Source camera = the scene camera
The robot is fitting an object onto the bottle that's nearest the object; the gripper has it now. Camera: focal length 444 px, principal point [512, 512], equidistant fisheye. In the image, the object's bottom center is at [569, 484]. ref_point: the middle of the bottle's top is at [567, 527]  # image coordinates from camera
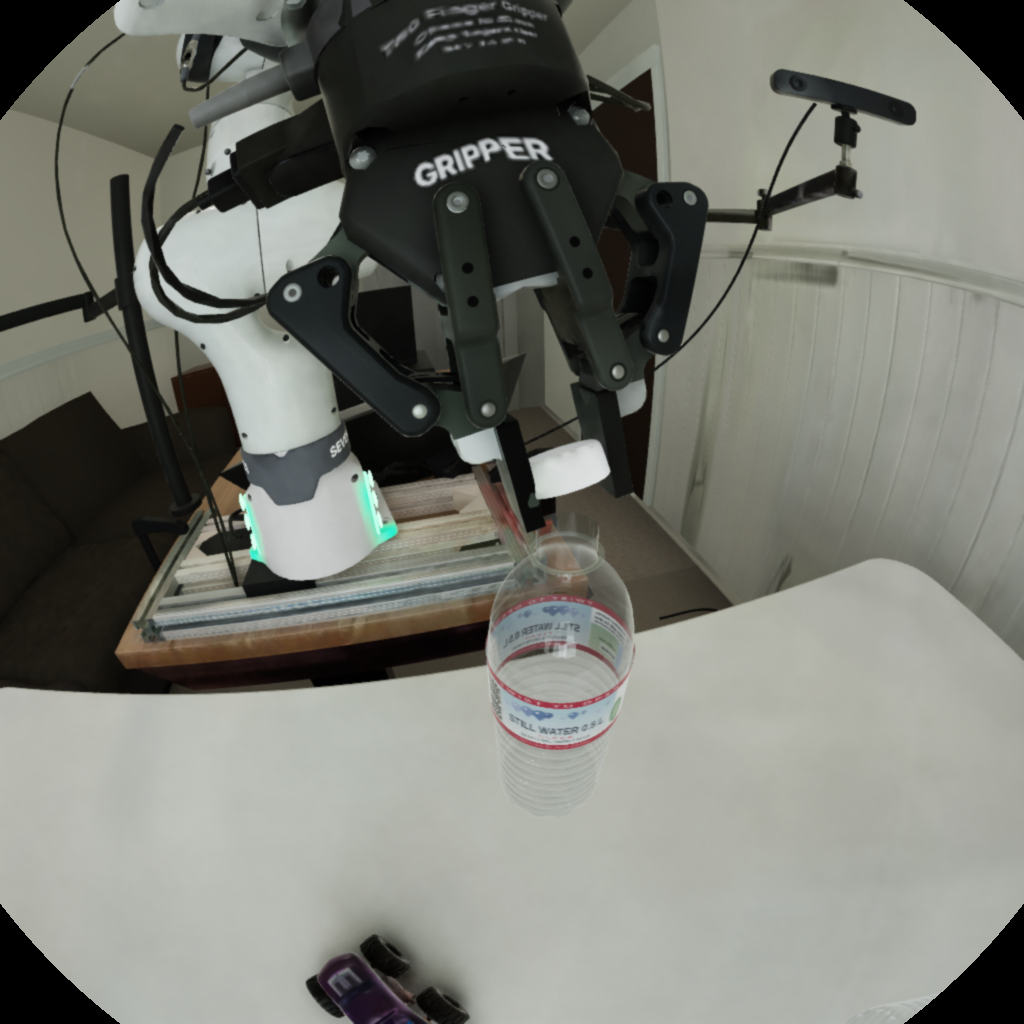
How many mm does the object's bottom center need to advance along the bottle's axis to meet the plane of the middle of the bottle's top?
17 mm

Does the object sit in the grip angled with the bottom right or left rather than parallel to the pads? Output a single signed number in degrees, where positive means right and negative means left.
0

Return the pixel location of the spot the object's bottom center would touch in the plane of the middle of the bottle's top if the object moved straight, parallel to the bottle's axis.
[568, 528]

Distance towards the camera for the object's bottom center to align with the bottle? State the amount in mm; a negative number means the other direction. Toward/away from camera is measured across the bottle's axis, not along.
0

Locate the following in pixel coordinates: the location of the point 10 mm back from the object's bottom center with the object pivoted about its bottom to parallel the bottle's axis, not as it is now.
[570, 456]

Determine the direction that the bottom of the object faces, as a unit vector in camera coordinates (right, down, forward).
[0.32, 0.93, 0.20]

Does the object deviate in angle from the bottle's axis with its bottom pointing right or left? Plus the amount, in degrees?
right, 19°

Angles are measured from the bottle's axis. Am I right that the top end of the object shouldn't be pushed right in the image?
No

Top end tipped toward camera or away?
away

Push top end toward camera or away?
toward

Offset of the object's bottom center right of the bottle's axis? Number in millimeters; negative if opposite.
0

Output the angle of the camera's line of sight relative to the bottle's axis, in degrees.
58°

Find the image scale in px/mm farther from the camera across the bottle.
1.5

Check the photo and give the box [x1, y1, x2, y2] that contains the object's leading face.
[529, 470, 610, 499]
